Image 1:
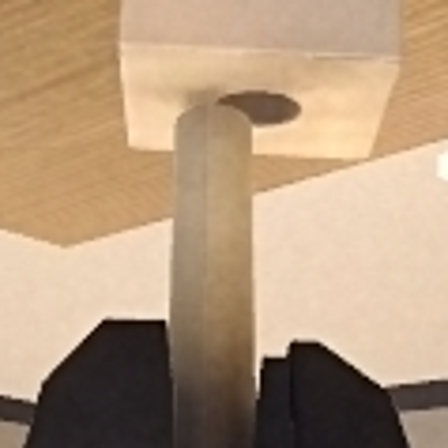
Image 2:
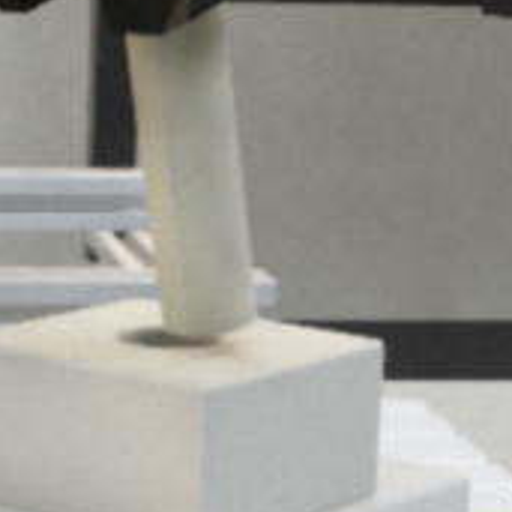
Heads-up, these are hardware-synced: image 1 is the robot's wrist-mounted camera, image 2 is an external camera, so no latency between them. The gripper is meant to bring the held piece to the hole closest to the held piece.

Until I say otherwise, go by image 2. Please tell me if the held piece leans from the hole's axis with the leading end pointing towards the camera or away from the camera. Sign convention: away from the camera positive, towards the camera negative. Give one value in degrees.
9.0
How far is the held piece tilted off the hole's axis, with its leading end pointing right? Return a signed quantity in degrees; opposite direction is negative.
8.7
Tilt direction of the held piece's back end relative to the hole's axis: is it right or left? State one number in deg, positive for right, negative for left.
-8.7
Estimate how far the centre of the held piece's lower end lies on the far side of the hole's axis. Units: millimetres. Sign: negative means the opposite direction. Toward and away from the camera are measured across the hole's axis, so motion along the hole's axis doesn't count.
-3.2
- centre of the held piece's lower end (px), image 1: (213, 126)
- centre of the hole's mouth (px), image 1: (257, 110)
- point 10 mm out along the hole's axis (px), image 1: (254, 193)
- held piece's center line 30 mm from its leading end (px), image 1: (211, 373)
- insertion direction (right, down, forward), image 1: [0.04, -0.94, 0.34]
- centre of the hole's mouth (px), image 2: (168, 336)
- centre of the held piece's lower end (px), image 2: (209, 320)
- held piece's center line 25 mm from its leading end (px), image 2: (178, 56)
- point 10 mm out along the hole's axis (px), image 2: (172, 231)
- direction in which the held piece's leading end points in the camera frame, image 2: [0.14, 0.92, 0.36]
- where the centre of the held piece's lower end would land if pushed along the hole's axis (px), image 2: (208, 345)
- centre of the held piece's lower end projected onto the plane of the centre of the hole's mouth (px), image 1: (214, 107)
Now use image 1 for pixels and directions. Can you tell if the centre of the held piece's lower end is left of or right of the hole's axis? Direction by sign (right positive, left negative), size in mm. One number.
-4.9
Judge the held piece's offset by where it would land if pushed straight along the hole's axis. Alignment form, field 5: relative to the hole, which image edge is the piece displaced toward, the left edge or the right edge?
Left edge
